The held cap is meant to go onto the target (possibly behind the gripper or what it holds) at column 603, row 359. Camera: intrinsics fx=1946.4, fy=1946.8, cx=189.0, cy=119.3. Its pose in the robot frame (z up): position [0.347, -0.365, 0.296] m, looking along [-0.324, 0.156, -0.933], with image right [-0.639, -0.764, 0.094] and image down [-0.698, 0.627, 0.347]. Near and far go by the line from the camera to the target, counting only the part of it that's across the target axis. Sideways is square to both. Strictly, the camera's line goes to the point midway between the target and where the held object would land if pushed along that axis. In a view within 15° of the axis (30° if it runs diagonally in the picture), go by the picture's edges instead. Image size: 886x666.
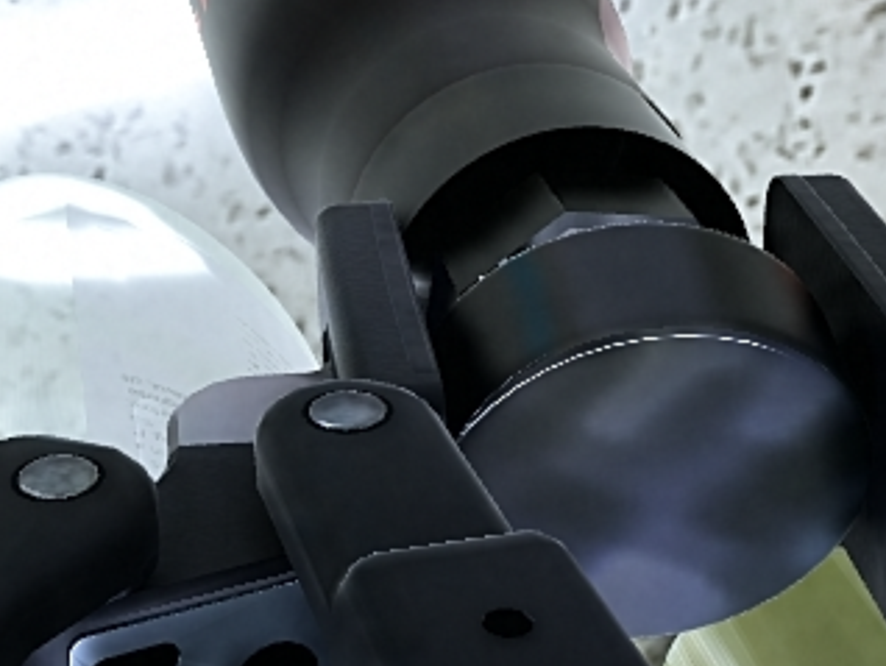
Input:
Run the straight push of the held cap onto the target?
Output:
No. Swing the held cap's tail end 11° right and 10° towards the camera, pivoting on its leading end. Then guide it straight on.
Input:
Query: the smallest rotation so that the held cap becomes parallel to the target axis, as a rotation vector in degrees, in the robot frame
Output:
[12, 8, 0]
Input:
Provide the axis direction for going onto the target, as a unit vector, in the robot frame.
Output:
[0.00, 0.00, -1.00]
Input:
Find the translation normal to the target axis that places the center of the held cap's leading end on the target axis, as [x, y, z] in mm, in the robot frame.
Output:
[-0.1, 0.2, 0.0]
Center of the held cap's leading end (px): [618, 380]
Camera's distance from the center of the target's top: 16.1 cm
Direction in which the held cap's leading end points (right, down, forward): [-0.02, -0.57, 0.82]
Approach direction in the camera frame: [-0.09, -0.35, 0.93]
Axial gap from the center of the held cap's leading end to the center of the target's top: 3.9 mm
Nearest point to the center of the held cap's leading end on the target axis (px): [617, 383]
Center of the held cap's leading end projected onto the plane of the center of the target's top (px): [603, 357]
